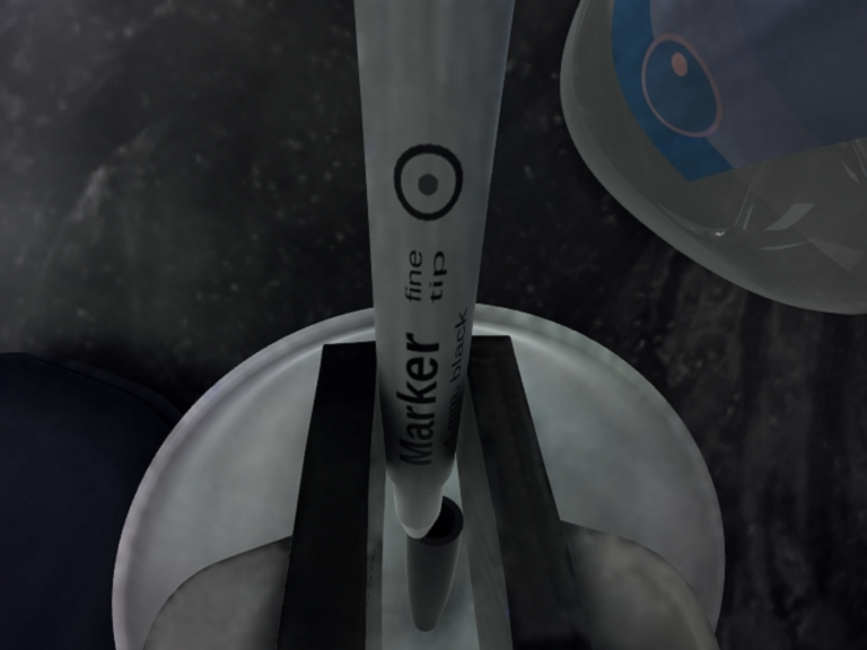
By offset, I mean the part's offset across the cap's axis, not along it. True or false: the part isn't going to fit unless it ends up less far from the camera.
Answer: False
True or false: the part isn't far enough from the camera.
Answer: True
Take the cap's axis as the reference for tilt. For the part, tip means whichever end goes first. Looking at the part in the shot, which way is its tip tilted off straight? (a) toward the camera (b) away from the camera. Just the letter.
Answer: b
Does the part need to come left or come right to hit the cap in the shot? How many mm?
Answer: Right, 4 mm
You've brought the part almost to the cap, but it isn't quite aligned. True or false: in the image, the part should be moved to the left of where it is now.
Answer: False
